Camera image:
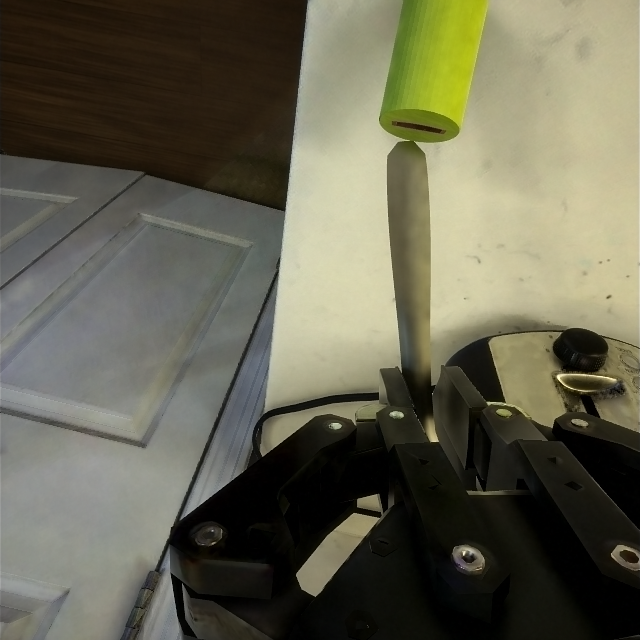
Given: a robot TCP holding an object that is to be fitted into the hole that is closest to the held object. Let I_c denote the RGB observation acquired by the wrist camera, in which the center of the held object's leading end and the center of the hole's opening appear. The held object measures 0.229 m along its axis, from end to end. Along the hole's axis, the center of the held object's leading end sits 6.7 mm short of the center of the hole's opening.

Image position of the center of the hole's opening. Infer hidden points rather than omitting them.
(418, 127)
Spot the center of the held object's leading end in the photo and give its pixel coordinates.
(405, 142)
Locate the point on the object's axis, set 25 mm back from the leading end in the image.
(408, 199)
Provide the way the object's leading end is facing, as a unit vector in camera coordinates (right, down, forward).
[-0.03, -1.00, 0.10]
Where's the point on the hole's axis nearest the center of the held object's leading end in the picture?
(415, 143)
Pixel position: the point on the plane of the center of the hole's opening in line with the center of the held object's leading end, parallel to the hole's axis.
(408, 126)
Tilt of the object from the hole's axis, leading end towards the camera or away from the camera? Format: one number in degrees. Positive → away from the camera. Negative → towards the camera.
8
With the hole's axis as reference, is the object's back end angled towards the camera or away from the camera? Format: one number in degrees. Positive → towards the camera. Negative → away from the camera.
8
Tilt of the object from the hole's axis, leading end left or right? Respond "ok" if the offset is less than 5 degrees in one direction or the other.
Left
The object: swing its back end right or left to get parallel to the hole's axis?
Left
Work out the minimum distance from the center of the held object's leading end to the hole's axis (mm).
4.1
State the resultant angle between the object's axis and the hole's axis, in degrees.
16
